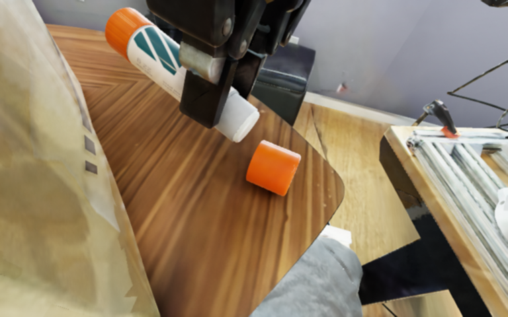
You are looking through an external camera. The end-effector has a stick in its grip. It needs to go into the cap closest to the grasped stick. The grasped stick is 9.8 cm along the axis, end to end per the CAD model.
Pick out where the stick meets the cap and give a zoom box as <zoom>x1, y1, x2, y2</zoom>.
<zoom>120, 0, 360, 240</zoom>
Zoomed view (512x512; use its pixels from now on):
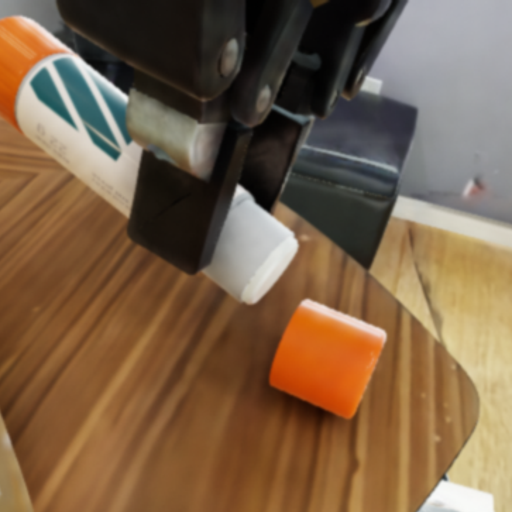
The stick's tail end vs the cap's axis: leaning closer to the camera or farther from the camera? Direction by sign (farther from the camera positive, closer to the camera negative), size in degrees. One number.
-7.9
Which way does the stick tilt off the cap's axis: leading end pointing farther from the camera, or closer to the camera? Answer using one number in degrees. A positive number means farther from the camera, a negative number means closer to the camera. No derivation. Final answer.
7.9
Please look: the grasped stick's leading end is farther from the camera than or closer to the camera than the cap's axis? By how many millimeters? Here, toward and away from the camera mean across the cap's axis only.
Can't tell exactly from this view: probably between 9.0 mm closer and 1.0 mm farther. I'd look again from closer, or from another side.
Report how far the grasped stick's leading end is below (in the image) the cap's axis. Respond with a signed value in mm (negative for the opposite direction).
-16.4
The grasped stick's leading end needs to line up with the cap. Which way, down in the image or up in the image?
Down
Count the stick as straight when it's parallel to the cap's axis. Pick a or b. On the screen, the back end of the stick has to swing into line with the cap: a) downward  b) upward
a
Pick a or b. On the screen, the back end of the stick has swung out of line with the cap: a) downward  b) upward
b
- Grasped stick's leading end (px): [275, 275]
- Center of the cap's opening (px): [289, 342]
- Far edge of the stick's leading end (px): [279, 278]
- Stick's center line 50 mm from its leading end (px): [139, 166]
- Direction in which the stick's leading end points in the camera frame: [0.78, 0.62, -0.02]
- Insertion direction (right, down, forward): [0.91, 0.38, -0.18]
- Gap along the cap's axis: 9.8 mm
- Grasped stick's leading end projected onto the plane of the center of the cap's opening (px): [307, 288]
